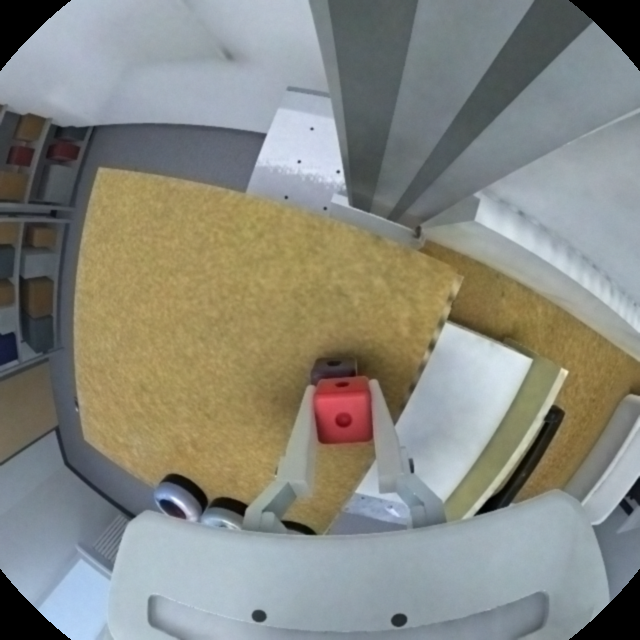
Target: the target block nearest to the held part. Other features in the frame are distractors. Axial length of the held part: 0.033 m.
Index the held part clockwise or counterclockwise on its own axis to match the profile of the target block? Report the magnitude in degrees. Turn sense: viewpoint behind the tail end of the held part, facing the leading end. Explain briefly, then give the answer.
Across its leading end, its midline runs from (321, 401) to (368, 397)
Matched to the target block, that would run from (321, 400) to (369, 398)
So it's rolled about 2° counterclockwise
Answer: clockwise, 2 deg
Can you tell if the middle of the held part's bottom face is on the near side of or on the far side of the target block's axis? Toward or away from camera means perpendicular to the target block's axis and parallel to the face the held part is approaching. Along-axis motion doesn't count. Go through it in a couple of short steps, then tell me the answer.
Leading end at (345, 399), target block at (333, 392)
Gap along the axis ≈ 15.8 mm
Pushed straight on, it lands at (346, 389)
Its miss has a component of 4.5 px to the near side
Scale that way ≈ 1.2 px/mm
Offset = 4.5 / 1.2 = 3.8 mm
Answer: near side
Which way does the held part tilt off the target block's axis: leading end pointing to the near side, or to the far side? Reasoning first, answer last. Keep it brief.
If it were straight, the held part would be seen about 28° from end-on
It's seen about 21° from end-on
Its tail end leans 28 - 21 = 7° to the near side, so its leading end points to the far side
Answer: far side
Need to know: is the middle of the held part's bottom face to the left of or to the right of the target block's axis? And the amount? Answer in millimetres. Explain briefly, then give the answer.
Leading end at (345, 399), target block at (333, 392)
Gap along the axis ≈ 15.8 mm
Pushed straight on, it lands at (346, 389)
Its miss has a component of 11.7 px right
Scale that way ≈ 1.36 px/mm
Offset = 11.7 / 1.36 = 8.6 mm
Answer: right, 8.6 mm
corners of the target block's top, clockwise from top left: (309, 373), (355, 371), (356, 411), (313, 411)
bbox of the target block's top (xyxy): [309, 371, 356, 411]
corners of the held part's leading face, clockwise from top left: (319, 378), (367, 375), (370, 419), (323, 422)
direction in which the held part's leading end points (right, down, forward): [0.11, -0.08, 0.99]
